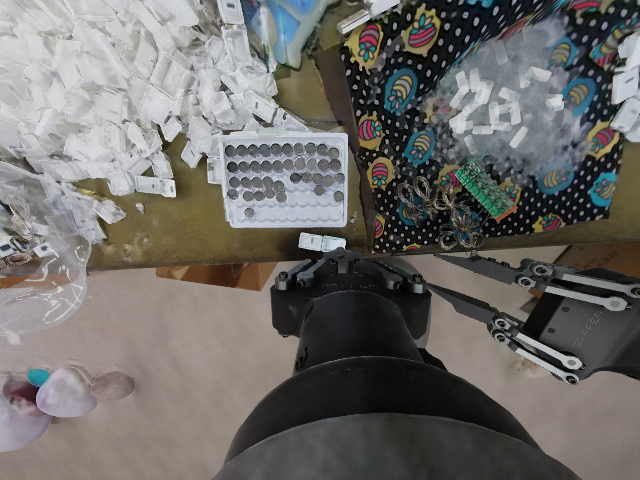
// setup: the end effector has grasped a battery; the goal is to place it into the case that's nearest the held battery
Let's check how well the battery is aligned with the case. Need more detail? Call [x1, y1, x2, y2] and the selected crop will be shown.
[300, 210, 400, 310]
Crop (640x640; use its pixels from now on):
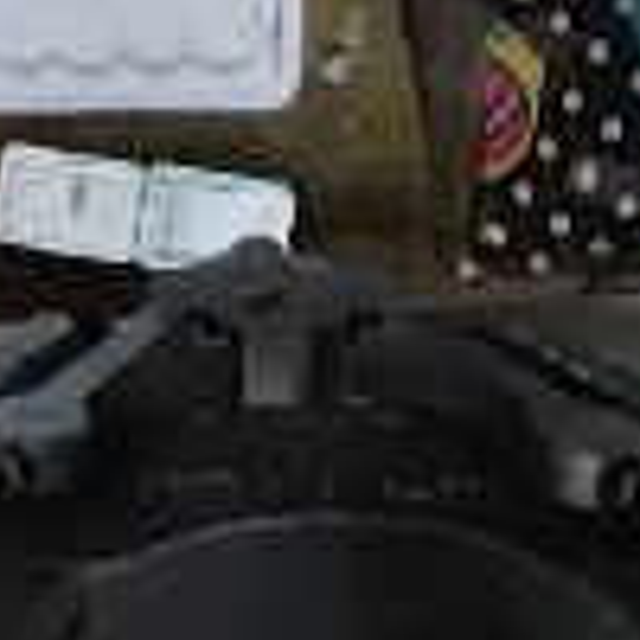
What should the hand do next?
Swing the battery's rear end 7° toward the camera, pivoting on its leading end. Move the battery 6.9 mm left and 2.7 mm toward the camera. Then guide it straight in.
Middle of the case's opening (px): [214, 231]
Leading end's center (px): [256, 260]
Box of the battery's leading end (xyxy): [223, 231, 288, 288]
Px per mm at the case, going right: 5.4
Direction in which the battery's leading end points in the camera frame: [0.05, -0.39, 0.92]
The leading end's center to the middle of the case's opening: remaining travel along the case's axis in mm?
Can't tell exactly at this size: about 5 to 31 mm. A closer look would settle it.
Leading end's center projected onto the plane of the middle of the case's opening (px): [252, 240]
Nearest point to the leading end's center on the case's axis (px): [216, 250]
